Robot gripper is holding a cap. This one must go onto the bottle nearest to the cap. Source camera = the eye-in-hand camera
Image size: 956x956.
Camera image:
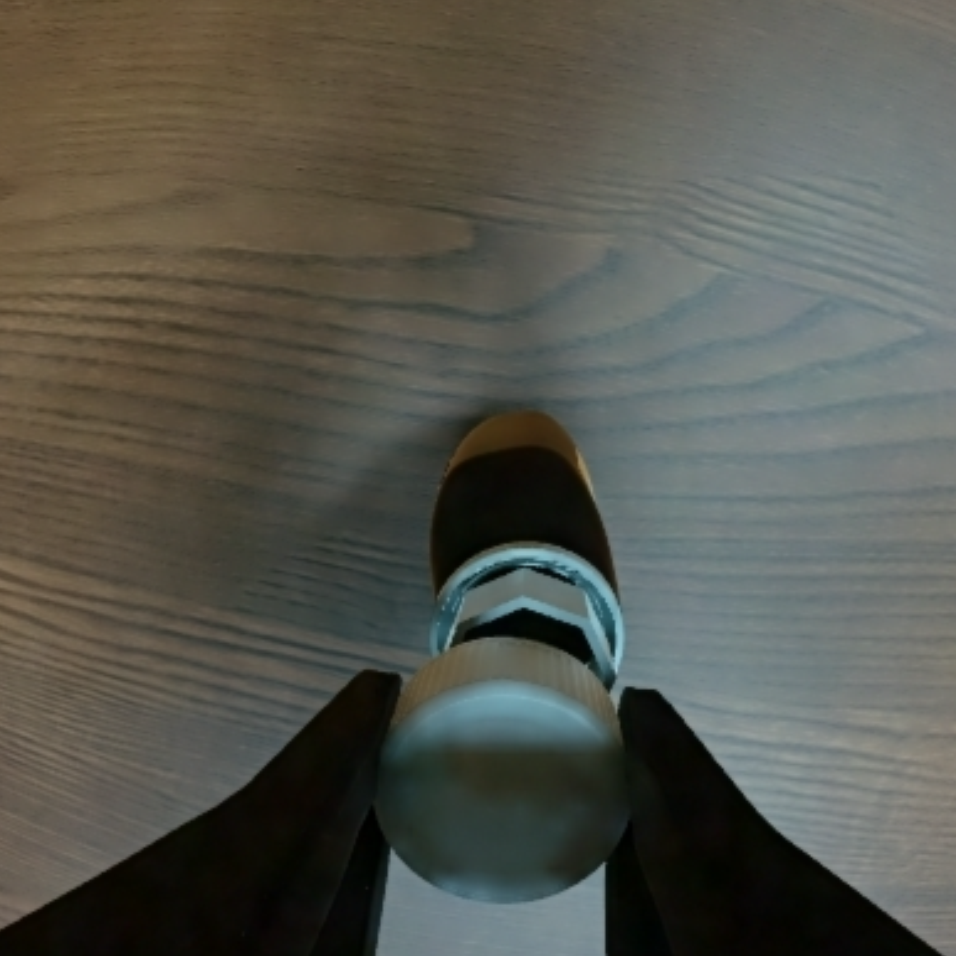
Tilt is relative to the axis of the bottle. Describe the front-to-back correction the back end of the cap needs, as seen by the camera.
Leaning away from the camera

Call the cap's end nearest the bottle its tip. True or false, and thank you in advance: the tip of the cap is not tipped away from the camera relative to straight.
False

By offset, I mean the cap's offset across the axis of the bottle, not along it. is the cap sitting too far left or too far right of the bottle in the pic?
too far left

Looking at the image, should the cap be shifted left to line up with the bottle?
No

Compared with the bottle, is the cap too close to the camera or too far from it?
Too far

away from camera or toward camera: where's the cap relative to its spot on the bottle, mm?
away from camera, 5.3 mm

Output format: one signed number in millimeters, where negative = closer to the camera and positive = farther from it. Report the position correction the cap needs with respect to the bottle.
-5.3
